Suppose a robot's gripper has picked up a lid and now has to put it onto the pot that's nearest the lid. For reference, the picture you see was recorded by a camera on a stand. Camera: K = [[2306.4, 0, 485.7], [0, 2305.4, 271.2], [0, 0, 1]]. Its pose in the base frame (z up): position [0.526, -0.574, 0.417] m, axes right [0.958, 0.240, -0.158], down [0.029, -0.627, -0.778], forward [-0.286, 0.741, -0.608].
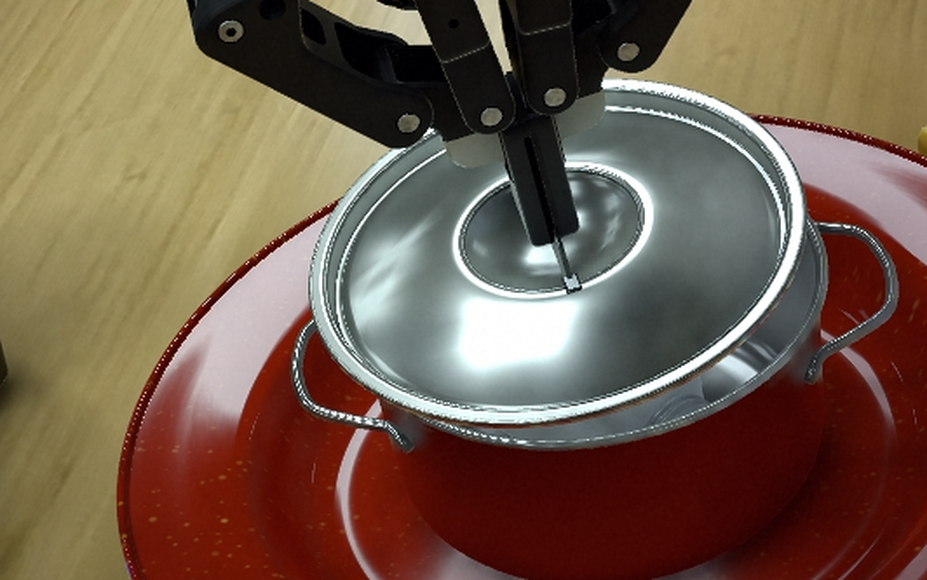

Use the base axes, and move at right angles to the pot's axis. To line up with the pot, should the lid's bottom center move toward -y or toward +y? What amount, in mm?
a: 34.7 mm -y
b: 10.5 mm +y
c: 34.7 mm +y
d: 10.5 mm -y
b
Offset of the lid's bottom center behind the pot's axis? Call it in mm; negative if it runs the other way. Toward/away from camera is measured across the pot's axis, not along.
-9.2
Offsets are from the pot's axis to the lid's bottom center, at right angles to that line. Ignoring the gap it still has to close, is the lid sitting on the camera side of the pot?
Yes
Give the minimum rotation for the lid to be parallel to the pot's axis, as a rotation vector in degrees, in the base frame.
[-5, 2, 0]
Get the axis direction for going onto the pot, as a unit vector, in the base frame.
[0.00, 0.00, -1.00]
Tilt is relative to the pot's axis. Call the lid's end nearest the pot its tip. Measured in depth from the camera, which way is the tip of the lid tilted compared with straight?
Away from the camera
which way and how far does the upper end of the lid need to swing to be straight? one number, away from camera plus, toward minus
+4°
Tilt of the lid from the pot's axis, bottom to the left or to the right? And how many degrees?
Right, 3°
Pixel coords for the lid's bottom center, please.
(557, 255)
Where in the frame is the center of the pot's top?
(584, 281)
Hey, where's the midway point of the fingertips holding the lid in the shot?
(548, 216)
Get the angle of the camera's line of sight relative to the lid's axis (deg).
49°
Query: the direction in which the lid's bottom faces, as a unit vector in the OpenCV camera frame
[0.21, 0.72, 0.66]
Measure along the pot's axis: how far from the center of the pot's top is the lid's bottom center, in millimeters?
16.5 mm
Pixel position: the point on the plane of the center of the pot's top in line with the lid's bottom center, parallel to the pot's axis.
(566, 307)
